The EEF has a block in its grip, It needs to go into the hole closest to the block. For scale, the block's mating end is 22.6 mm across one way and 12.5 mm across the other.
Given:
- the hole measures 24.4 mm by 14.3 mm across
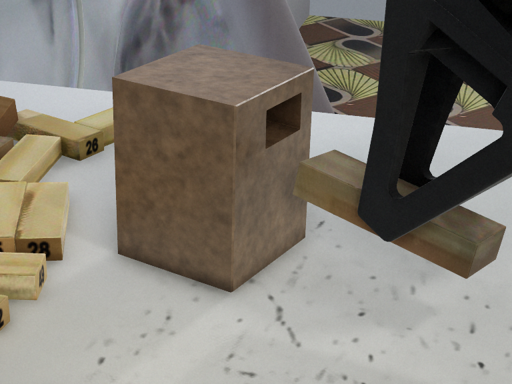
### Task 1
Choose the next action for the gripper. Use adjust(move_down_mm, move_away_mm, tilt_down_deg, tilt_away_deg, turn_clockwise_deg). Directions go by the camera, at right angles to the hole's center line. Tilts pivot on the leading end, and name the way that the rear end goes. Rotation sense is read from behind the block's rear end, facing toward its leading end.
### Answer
adjust(-14.7, 0.7, -9, 2, -5)
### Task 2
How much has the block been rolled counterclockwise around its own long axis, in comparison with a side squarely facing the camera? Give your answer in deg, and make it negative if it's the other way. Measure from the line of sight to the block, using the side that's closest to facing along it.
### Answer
25
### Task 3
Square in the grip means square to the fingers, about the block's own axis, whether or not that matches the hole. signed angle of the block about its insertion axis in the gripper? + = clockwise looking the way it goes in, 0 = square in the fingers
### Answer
-6°
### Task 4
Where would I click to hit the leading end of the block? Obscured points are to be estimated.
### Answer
(313, 171)
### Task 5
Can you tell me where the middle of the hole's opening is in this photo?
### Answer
(283, 120)
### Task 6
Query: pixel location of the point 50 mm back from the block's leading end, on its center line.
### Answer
(440, 229)
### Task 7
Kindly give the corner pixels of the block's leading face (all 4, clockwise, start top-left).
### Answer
(299, 161), (335, 148), (327, 180), (291, 194)
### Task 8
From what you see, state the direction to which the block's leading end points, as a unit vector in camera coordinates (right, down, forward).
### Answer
[-0.78, -0.39, 0.49]
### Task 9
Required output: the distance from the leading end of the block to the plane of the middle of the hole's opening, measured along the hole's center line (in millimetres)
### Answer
16.5 mm
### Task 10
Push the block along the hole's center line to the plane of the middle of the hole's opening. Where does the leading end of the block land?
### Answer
(272, 160)
